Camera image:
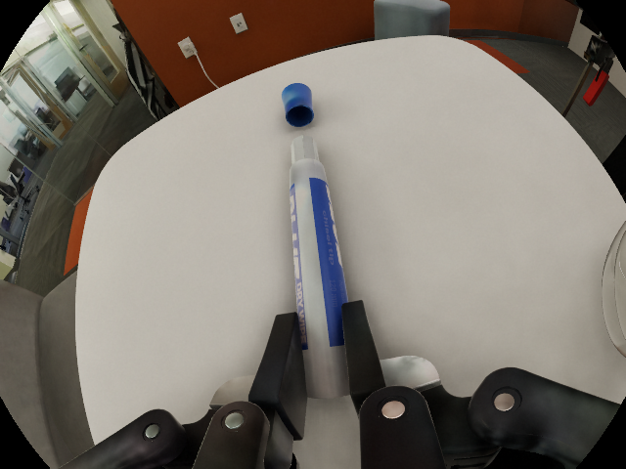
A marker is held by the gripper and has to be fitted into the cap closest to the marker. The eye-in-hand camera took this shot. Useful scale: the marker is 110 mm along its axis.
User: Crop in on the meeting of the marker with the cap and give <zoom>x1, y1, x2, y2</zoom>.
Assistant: <zoom>230, 80, 360, 210</zoom>
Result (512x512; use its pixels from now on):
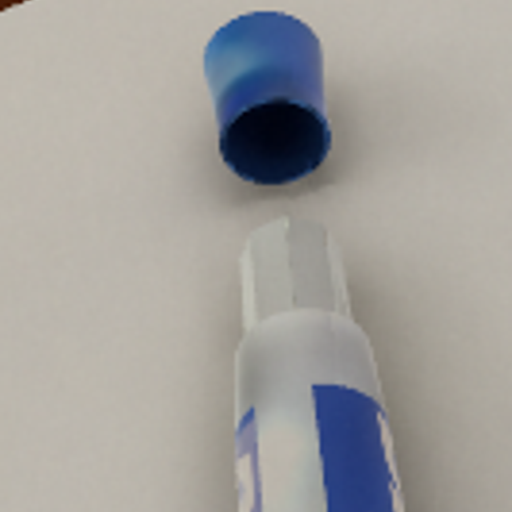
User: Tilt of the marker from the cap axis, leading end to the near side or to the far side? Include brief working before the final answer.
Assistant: If it were straight, the marker would be seen about 43° from end-on
It's seen about 41° from end-on
Its rear end leans 43 - 41 = 2° to the near side, so its leading end points to the far side
=> Far side
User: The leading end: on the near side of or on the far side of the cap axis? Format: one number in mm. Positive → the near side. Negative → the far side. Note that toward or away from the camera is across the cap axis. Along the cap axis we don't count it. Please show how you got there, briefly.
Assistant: Leading end at (290, 254), cap at (275, 142)
Gap along the axis ≈ 19.8 mm
Pushed straight in, it lands at (277, 164)
Its miss has a component of 21.8 px to the far side
Scale that way ≈ 5.45 px/mm
Offset = 21.8 / 5.45 = 4.0 mm
=> -4.0
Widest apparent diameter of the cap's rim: 101 px
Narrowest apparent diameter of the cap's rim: 78 px
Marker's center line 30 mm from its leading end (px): (311, 430)
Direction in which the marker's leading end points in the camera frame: [-0.10, -0.88, 0.47]
